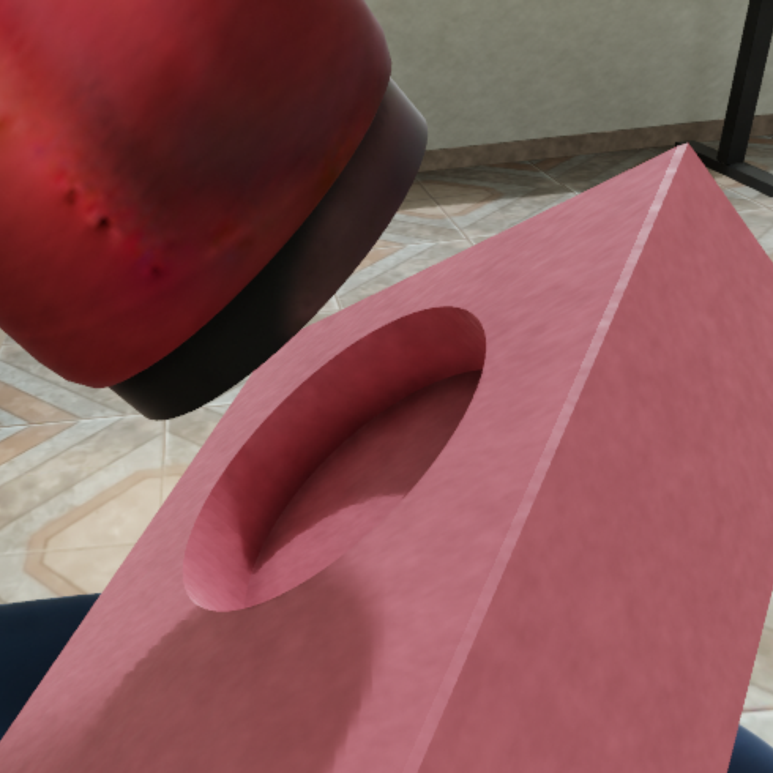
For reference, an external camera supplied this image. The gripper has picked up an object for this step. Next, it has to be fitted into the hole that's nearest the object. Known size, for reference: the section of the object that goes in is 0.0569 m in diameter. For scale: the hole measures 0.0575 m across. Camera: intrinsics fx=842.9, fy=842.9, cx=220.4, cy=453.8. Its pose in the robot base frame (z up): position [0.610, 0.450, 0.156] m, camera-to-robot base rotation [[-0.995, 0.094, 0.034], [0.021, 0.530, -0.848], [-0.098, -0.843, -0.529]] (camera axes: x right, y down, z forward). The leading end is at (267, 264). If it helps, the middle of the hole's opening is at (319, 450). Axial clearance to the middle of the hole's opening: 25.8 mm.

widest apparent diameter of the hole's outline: 400 px
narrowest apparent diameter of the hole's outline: 154 px
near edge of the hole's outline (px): (376, 525)
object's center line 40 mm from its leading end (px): (22, 24)
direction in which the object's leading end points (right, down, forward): [0.71, 0.59, 0.38]
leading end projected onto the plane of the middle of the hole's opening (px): (393, 396)
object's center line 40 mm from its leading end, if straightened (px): (32, 18)

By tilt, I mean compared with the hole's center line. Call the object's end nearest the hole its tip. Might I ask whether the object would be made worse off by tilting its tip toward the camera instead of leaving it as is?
No

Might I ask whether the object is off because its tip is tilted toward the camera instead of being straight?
No

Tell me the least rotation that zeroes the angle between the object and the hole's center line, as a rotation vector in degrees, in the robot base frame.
[4, -1, -4]

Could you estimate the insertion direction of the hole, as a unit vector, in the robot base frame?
[-0.63, 0.10, -0.77]

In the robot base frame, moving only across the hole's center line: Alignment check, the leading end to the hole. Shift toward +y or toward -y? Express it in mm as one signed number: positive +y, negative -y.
-1.7

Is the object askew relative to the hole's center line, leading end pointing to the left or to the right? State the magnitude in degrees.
right, 2.1°

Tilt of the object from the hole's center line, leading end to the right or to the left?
right

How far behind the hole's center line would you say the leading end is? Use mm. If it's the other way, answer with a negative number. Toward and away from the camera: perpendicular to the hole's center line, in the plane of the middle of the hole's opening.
-5.0
